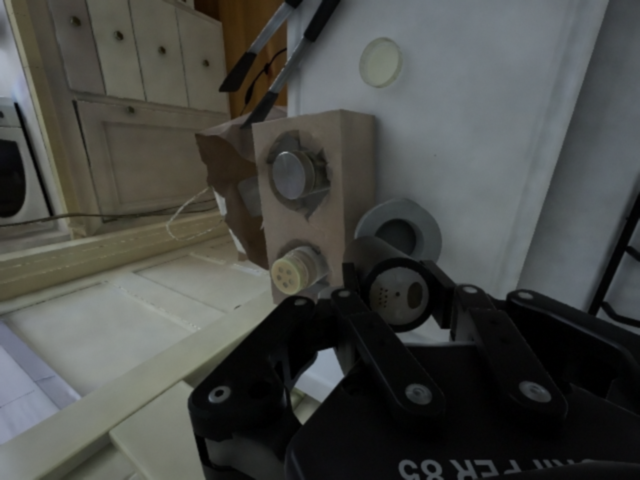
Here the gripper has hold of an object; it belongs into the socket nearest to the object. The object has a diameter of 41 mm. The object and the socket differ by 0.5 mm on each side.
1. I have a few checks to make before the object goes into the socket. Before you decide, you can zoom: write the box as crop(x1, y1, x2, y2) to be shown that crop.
crop(260, 170, 470, 380)
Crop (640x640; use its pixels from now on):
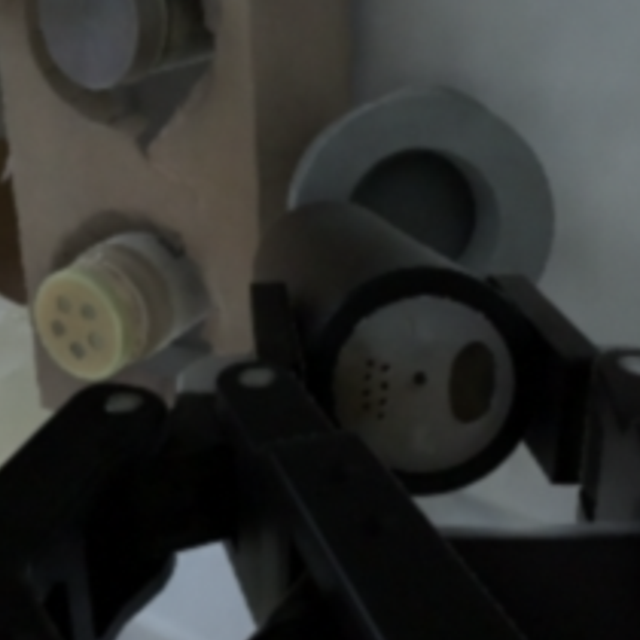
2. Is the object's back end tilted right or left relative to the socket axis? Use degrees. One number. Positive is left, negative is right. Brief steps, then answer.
Leading end at (328, 276)
50 mm back along its center line: (365, 323)
If it were straight, that would be at (347, 315)
The difference has a component of 19.0 px right
At about 4.91 px/mm, that's 19.0 / 4.91 = 3.9 mm
Its back end leans asin(3.9 / 50) = 4° that way, so its leading end points left
Answer: -4
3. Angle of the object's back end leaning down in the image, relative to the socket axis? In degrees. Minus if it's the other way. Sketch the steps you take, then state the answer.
Leading end at (328, 276)
50 mm back along its center line: (365, 323)
If it were straight, that would be at (347, 315)
The difference has a component of 7.3 px down in the image
At about 4.76 px/mm, that's 7.3 / 4.76 = 1.5 mm
Its back end leans asin(1.5 / 50) = 2° that way, so its leading end points up in the image
Answer: 2
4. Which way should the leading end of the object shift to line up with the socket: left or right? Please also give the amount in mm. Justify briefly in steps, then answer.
Leading end at (328, 276), socket at (421, 223)
Gap along the axis ≈ 12.6 mm
Pushed straight in, it lands at (325, 268)
Its miss has a component of 95.5 px left
Scale that way ≈ 3.65 px/mm
Offset = 95.5 / 3.65 = 26.2 mm
Answer: 26.2 mm right
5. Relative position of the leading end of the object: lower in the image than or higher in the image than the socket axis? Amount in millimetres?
13.0 mm lower
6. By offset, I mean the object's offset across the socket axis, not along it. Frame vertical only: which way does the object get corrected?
Toward the top
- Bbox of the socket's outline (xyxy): [344, 147, 500, 299]
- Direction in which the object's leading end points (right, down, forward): [0.02, -0.12, 0.99]
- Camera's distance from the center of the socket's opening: 24.2 cm
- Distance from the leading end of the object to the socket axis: 29.2 mm
